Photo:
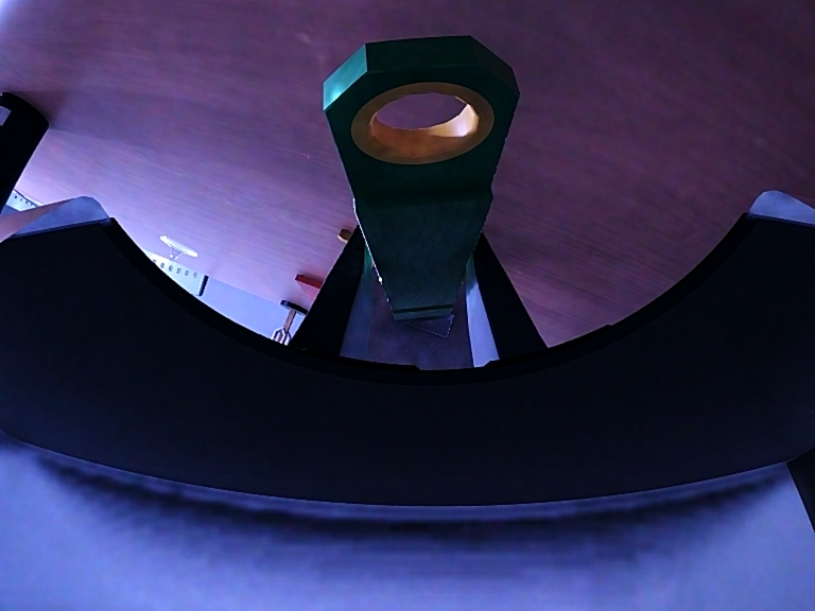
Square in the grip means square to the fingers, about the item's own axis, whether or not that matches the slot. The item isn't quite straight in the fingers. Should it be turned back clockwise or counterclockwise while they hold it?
It should be turned back clockwise, 6.5 degrees.
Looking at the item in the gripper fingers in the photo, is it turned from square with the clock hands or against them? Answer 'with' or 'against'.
against
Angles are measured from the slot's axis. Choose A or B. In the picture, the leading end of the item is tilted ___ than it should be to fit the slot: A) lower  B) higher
B
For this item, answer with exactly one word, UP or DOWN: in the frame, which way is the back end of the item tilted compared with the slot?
DOWN
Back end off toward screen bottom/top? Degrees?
Toward screen bottom, 2.7°
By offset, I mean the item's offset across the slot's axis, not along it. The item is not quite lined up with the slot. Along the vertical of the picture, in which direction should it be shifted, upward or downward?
Downward
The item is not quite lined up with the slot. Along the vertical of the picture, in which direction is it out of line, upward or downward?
Upward
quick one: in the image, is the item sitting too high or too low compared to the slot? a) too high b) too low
a
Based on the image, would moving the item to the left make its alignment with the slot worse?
Yes
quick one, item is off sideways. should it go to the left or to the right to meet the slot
to the right
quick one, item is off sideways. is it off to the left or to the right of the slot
to the left
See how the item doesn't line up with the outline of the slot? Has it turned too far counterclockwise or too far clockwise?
counterclockwise
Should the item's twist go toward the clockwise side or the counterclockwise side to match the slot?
clockwise
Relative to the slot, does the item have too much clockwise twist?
No.
